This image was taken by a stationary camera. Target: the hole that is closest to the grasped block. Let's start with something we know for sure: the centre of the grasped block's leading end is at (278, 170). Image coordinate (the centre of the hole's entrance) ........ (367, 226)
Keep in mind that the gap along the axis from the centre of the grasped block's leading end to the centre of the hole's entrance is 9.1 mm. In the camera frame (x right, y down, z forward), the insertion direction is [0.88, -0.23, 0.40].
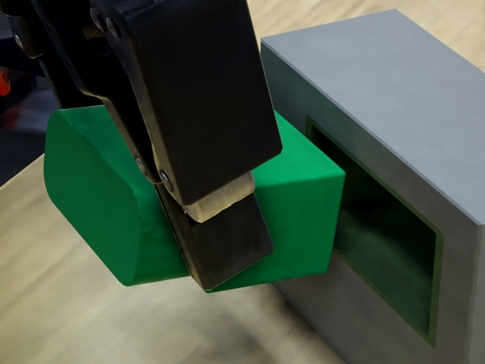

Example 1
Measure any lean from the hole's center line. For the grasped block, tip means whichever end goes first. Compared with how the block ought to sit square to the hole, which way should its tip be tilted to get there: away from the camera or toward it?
Toward it
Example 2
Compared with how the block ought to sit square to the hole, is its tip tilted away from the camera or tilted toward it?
Away from the camera
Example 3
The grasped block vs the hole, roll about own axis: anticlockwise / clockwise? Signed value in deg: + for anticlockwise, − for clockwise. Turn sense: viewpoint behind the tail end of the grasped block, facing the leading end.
-0.7
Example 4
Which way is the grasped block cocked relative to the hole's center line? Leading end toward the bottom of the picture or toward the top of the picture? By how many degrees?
down, 5.4°
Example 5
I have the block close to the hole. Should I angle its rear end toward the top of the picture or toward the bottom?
Bottom
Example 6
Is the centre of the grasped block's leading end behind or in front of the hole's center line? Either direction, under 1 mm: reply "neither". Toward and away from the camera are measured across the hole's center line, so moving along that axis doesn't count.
behind
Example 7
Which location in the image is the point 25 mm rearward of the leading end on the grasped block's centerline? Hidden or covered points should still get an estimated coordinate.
(200, 180)
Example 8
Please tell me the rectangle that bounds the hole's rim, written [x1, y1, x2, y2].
[308, 123, 436, 337]
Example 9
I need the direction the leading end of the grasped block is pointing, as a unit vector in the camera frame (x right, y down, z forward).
[0.86, -0.13, 0.49]
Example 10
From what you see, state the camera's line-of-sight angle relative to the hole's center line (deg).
62.8°
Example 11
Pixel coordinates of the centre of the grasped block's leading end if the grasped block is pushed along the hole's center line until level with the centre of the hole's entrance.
(307, 162)
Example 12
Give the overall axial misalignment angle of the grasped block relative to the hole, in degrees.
7.8°
